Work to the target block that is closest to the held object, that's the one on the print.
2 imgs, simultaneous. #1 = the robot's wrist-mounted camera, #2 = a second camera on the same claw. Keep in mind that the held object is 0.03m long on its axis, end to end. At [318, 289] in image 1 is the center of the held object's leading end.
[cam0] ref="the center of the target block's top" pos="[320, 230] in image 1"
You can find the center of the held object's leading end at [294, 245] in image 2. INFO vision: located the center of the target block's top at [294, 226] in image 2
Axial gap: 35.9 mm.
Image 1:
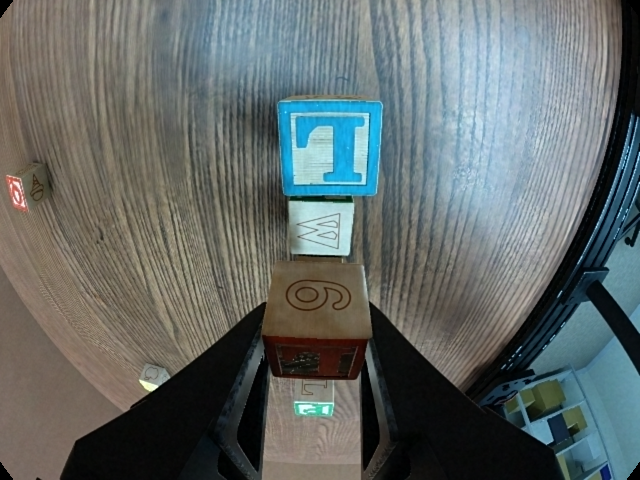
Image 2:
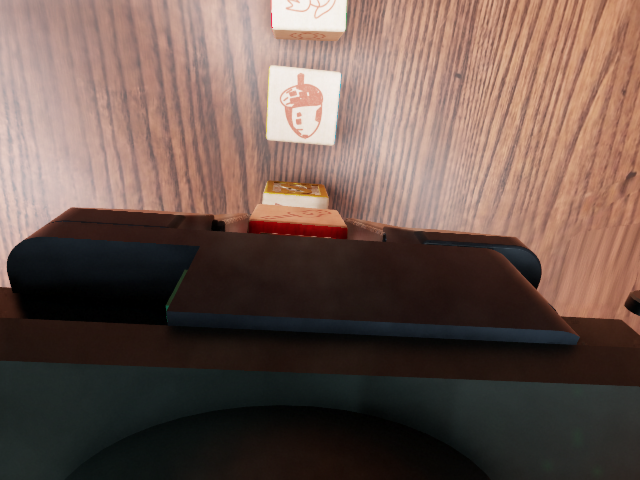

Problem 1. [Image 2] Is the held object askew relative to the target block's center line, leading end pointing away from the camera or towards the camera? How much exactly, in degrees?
Away, 5.0°
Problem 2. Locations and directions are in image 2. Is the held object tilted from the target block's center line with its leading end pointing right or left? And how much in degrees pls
Left, 0.1°
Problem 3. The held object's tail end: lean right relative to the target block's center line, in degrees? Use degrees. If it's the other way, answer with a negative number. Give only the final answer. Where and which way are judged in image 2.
+0.1
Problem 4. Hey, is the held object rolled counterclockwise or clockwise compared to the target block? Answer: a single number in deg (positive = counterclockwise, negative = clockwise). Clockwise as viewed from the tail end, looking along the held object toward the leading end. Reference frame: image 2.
-0.6
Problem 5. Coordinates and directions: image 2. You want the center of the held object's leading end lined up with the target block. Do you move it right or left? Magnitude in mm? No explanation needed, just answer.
Left, 0.2 mm
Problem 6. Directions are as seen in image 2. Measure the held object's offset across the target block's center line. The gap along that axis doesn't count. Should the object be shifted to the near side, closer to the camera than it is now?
No
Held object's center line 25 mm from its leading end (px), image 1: [316, 349]
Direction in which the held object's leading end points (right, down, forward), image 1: [0.02, -0.62, 0.78]
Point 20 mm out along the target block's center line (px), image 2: [294, 241]
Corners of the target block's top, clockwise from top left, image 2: [262, 192], [329, 197], [323, 259], [259, 255]
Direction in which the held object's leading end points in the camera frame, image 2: [-0.06, -0.24, 0.97]
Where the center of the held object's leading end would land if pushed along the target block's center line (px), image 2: [294, 218]
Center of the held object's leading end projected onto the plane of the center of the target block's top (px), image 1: [320, 237]
